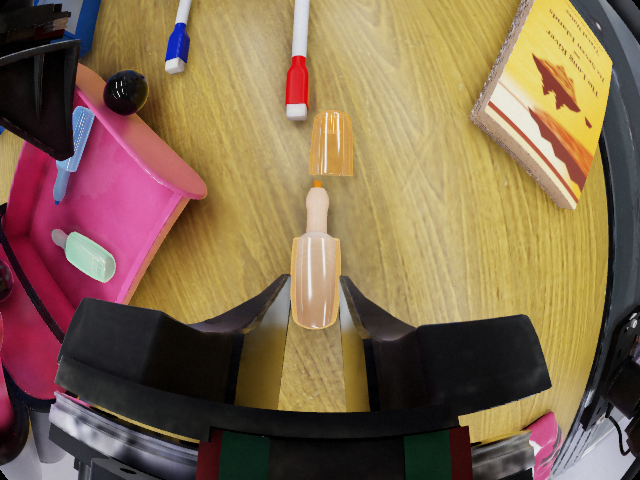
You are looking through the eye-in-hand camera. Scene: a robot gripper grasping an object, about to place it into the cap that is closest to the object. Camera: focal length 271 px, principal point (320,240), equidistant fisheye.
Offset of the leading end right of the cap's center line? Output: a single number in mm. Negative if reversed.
-7.1
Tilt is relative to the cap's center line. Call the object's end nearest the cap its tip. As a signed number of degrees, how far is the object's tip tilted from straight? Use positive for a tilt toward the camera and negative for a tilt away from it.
-17°
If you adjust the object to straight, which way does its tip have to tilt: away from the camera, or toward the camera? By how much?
Toward the camera, 17 degrees
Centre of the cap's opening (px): (330,174)
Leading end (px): (317,180)
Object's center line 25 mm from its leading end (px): (316,223)
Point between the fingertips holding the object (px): (315,270)
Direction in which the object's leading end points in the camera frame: [0.02, -0.99, 0.11]
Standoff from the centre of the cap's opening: 3.4 mm
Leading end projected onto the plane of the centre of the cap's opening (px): (318,174)
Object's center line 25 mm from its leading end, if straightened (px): (316,223)
